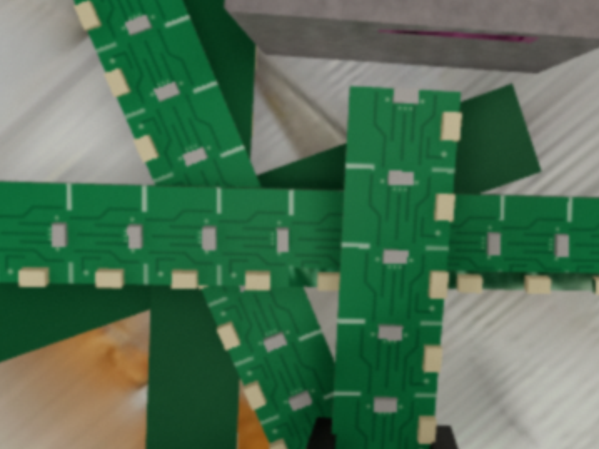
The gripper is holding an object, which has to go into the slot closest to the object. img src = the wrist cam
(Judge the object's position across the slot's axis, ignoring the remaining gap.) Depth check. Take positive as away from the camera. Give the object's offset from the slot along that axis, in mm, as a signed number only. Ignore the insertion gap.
+14.7

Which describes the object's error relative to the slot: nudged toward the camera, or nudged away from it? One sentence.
It's nudged away from the camera.

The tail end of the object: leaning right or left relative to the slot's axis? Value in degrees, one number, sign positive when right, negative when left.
0

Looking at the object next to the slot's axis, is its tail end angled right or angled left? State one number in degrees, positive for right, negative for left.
0

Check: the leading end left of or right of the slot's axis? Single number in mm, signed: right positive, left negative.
-12.4

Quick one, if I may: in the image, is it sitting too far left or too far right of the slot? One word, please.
left
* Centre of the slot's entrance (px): [457, 34]
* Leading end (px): [405, 88]
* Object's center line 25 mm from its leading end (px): [400, 179]

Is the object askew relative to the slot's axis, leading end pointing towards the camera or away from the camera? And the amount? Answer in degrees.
4° towards

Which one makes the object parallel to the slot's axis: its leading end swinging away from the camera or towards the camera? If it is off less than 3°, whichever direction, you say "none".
Away
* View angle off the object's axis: 87°
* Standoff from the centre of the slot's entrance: 11.5 mm
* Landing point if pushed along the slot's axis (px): [408, 45]
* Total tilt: 4°
